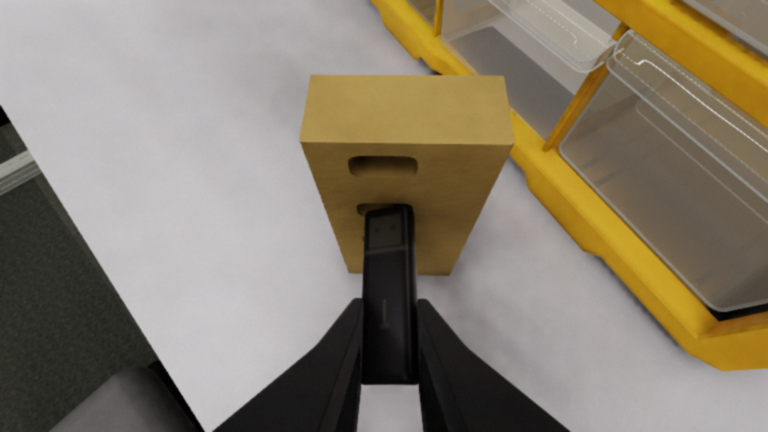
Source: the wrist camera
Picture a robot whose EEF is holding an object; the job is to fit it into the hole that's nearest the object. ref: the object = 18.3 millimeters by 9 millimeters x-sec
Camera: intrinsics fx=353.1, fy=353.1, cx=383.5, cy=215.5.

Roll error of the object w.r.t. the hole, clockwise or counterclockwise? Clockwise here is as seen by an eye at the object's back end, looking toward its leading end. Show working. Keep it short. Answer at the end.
Across its leading end, its midline runs from [367, 215] to [412, 207]
Matched to the hole, that would run from [365, 211] to [413, 211]
So it's rolled about 20° counterclockwise
Final answer: counterclockwise
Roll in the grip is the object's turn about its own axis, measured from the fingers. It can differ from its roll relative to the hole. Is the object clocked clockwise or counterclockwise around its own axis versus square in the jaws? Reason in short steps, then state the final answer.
Across its leading end, its midline runs from [367, 215] to [412, 207]
Square in the fingers, that would run from [365, 211] to [413, 211]
So it's rolled about 21° counterclockwise
Final answer: counterclockwise
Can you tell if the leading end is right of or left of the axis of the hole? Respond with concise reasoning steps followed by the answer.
Leading end at [389, 211], hole at [384, 210]
Gap along the axis ≈ 0.5 mm
Pushed straight in, it lands at [389, 210]
Its miss has a component of 4.6 px right
Scale that way ≈ 2.67 px/mm
Offset = 4.6 / 2.67 = 1.7 mm
Final answer: right
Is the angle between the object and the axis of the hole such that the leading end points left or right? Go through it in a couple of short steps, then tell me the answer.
Leading end at [389, 211]
50 mm back along its center line: [389, 354]
If it were straight, that would be at [385, 354]
The difference has a component of 4.5 px right
At about 3.23 px/mm, that's 4.5 / 3.23 = 1.4 mm
Its back end leans asin(1.4 / 50) = 2° that way, so its leading end points left
Final answer: left
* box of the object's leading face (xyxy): [365, 203, 413, 219]
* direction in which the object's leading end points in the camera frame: [0.01, -0.89, 0.46]
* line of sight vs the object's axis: 62°
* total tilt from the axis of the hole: 2°
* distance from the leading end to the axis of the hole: 1.8 mm
